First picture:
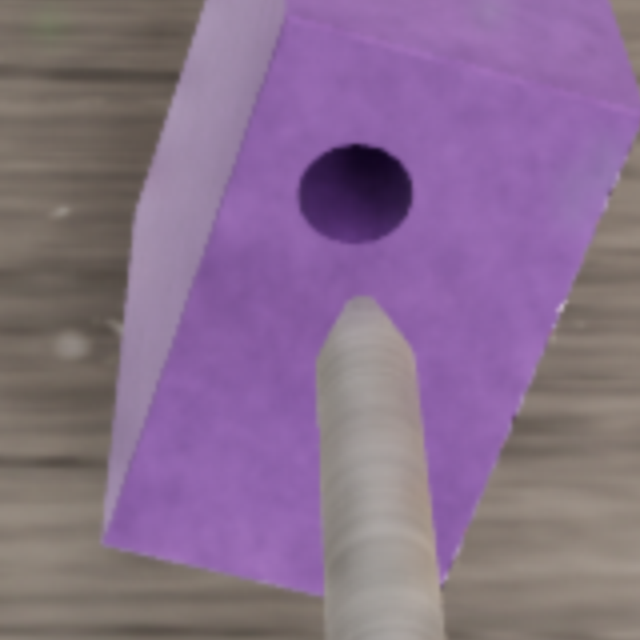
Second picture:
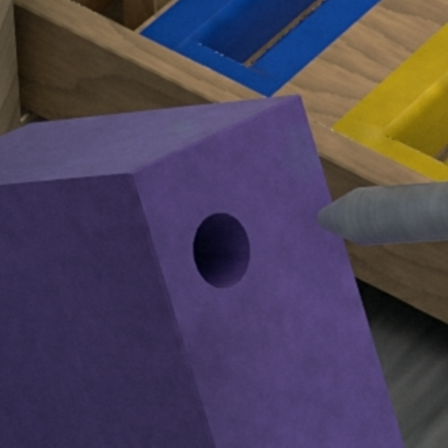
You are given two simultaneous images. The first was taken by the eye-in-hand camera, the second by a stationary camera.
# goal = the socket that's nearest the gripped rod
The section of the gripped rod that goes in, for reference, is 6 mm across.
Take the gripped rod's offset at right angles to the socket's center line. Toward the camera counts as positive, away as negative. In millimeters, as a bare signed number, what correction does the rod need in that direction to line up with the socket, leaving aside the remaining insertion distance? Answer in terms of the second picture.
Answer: -2.2
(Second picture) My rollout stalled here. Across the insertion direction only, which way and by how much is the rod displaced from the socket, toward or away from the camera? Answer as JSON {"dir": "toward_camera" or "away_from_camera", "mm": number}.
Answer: {"dir": "toward_camera", "mm": 2.2}
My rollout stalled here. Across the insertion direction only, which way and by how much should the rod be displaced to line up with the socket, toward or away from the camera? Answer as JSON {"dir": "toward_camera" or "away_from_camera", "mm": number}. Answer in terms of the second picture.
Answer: {"dir": "away_from_camera", "mm": 2.2}
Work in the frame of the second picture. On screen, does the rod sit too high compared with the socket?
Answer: Yes
